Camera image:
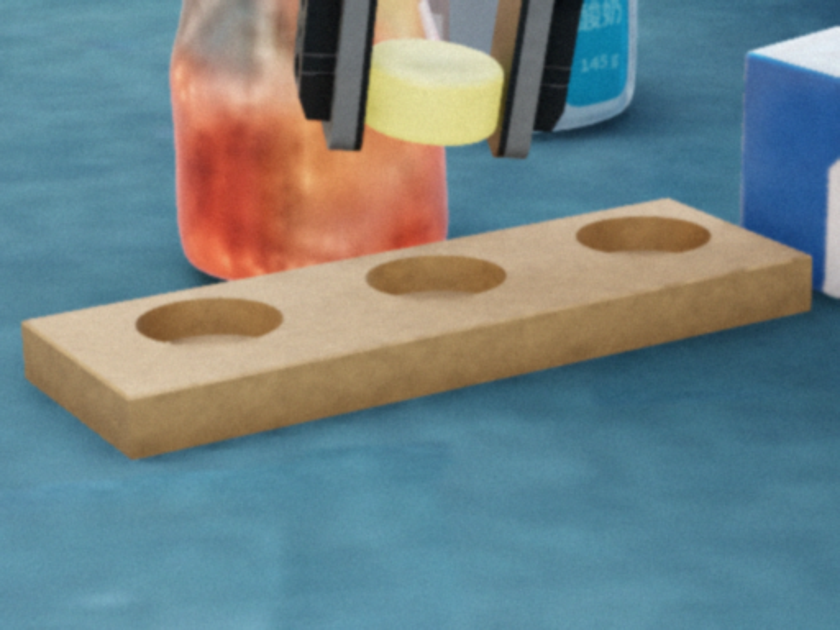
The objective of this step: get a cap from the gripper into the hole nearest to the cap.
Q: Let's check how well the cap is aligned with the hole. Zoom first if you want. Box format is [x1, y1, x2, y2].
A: [190, 0, 620, 430]
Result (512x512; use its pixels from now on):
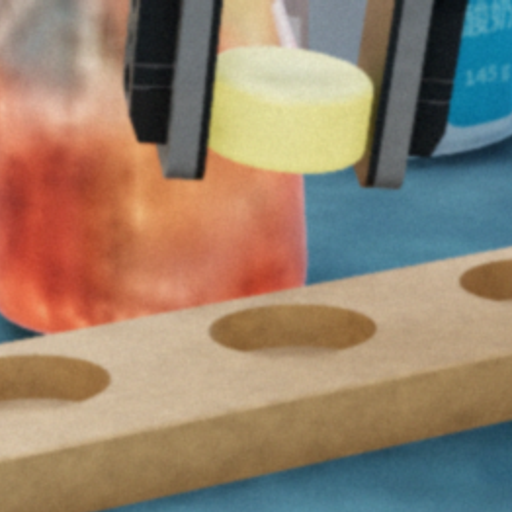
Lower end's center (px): [280, 145]
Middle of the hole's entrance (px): [292, 329]
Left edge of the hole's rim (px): [208, 331]
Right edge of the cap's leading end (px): [363, 155]
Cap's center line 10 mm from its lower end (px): [288, 91]
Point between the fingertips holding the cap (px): [280, 130]
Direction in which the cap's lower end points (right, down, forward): [-0.13, 0.91, 0.40]
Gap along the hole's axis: 35.2 mm
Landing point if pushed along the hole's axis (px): [285, 336]
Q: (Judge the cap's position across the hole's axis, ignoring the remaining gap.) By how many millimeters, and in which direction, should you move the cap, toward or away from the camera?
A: 4.1 mm away from the camera
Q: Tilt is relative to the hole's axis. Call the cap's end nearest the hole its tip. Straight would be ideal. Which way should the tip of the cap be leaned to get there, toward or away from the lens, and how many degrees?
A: Toward the lens, 5.3°
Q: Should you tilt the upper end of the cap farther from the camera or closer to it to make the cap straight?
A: farther
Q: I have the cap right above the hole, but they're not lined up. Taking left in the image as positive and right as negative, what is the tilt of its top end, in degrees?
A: -8.4°
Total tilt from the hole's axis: 9.9°
